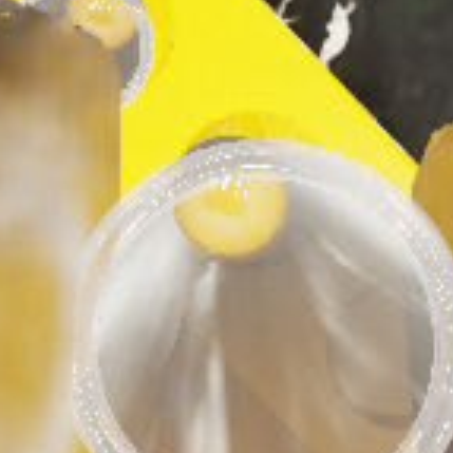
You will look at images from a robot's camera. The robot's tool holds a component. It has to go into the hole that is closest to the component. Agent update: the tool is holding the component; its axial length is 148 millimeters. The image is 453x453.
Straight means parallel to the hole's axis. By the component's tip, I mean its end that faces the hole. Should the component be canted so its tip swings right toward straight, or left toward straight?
Left
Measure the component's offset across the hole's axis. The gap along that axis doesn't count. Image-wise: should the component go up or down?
Down
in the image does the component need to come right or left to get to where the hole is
right
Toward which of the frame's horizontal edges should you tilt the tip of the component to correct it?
Toward the top edge
